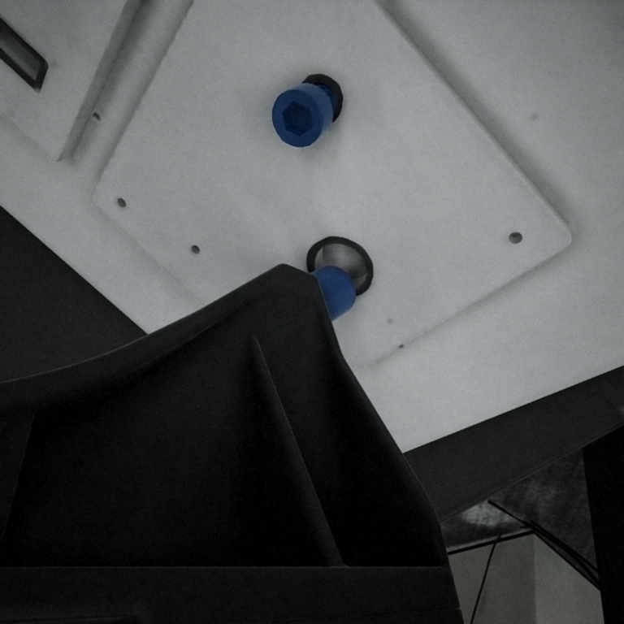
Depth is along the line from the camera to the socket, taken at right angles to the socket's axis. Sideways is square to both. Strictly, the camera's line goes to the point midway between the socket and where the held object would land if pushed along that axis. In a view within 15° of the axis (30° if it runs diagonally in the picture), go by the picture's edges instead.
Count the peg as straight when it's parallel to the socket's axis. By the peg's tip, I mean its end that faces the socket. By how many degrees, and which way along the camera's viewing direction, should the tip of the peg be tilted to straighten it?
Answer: 6° toward the camera
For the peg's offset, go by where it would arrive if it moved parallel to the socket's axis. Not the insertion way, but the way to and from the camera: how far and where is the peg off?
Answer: 5 mm too far from the camera
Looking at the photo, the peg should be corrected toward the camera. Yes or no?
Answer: Yes
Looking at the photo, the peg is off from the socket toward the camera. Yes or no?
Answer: No
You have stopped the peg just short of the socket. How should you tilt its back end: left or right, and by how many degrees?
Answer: Right, 17°
